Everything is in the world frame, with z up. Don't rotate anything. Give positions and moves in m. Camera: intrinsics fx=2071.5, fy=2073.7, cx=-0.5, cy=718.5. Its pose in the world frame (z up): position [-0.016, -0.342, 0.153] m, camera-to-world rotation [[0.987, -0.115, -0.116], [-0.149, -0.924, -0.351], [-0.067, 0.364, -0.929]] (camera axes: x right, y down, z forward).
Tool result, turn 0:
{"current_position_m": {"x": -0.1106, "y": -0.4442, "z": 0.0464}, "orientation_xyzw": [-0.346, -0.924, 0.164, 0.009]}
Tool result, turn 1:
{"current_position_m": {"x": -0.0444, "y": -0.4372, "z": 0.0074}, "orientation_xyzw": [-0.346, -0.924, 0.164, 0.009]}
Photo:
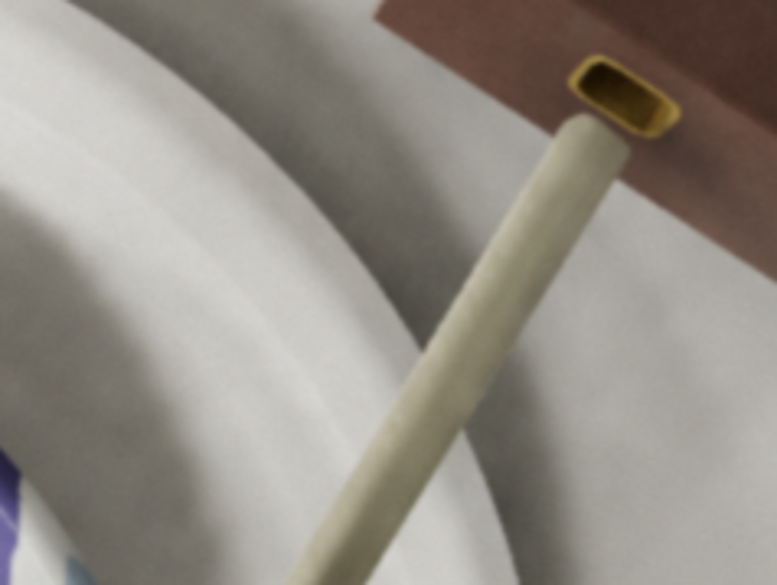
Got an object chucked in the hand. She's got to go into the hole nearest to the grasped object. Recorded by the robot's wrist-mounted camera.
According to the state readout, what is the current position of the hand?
{"x": -0.0444, "y": -0.4372, "z": 0.0074}
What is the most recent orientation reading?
[-0.346, -0.924, 0.164, 0.009]
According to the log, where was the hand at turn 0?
{"x": -0.1106, "y": -0.4442, "z": 0.0464}
